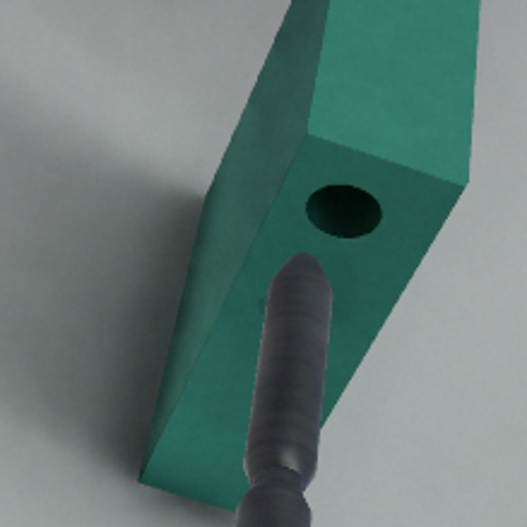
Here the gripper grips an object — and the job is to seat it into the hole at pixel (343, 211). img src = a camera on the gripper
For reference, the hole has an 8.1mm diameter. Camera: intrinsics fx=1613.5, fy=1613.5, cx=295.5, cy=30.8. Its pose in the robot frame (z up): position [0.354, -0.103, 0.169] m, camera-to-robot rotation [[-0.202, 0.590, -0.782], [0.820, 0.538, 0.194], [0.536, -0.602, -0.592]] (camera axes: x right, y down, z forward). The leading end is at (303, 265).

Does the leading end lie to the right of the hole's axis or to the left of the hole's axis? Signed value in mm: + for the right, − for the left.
-3.1

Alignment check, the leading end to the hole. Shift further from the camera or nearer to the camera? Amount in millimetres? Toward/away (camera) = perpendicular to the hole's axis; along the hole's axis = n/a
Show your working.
Leading end at (303, 265), hole at (343, 211)
Gap along the axis ≈ 16.7 mm
Pushed straight in, it lands at (323, 143)
Its miss has a component of 64.5 px nearer to the camera
Scale that way ≈ 6.78 px/mm
Offset = 64.5 / 6.78 = 9.5 mm
Answer: 9.5 mm further

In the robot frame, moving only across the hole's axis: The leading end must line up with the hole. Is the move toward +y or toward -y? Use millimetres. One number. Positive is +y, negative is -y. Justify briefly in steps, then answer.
Move to the right ≈ 3.1 mm, along [-0.08, 0.88, 0.46]
Move further from the camera ≈ 9.5 mm, along [-0.04, 0.46, -0.89]
y: 3.1 × 0.88 + 9.5 × 0.46 = 7.1 mm
Answer: 7.1

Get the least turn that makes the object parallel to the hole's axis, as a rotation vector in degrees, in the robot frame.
[-1, 6, 1]

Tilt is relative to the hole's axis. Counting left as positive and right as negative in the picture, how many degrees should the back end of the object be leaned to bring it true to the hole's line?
2°

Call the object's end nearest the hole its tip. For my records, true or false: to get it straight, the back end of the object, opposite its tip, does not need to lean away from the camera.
False

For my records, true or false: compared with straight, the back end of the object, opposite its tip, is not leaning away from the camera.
True

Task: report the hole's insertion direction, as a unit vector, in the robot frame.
[-1.00, -0.09, 0.00]

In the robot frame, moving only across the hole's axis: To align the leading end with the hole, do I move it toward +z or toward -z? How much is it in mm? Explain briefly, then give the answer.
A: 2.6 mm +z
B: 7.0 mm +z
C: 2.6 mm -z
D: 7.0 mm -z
Move to the right ≈ 3.1 mm, along [-0.08, 0.88, 0.46]
Move further from the camera ≈ 9.5 mm, along [-0.04, 0.46, -0.89]
z: 3.1 × 0.46 + 9.5 × -0.89 = -7.0 mm
Answer: D

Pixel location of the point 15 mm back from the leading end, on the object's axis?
(290, 381)

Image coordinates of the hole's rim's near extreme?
(348, 184)

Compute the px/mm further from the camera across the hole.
6.5

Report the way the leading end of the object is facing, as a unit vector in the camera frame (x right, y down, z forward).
[0.08, -0.55, 0.83]

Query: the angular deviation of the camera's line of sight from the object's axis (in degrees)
42

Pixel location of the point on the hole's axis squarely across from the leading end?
(326, 334)
